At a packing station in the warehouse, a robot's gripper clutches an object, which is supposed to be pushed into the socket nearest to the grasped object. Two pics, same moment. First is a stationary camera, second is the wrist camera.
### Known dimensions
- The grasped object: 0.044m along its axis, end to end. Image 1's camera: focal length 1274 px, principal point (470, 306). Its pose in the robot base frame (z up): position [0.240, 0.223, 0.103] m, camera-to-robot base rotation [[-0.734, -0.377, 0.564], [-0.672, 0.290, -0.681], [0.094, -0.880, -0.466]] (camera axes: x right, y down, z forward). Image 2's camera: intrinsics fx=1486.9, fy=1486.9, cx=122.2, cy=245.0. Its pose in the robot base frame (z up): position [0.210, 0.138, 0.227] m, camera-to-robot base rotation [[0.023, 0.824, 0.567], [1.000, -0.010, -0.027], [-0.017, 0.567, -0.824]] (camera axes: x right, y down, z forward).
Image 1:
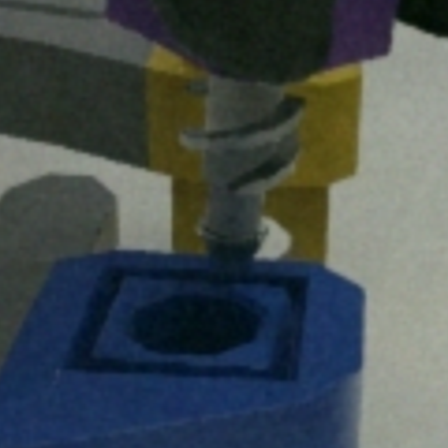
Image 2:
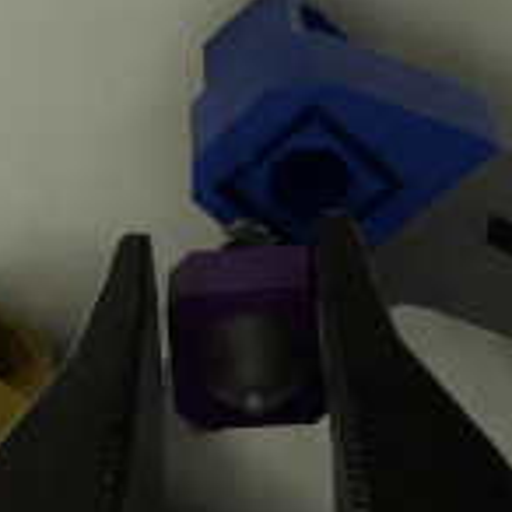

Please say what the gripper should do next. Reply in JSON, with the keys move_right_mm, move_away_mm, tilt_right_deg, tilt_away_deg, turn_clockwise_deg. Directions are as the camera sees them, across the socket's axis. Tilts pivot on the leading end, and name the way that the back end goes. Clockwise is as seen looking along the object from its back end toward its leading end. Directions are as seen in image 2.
{"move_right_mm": 10.2, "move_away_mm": -5.0, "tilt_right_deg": 1, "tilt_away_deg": 5, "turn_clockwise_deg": 0}
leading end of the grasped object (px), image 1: (230, 251)
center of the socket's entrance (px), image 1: (193, 318)
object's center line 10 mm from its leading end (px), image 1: (239, 161)
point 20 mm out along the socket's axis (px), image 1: (191, 115)
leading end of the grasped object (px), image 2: (245, 231)
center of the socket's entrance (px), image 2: (310, 187)
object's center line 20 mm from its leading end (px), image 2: (250, 302)
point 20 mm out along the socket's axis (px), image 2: (324, 266)
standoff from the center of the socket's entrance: 1.7 mm
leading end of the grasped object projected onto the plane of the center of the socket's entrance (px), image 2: (245, 224)
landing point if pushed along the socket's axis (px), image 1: (230, 266)
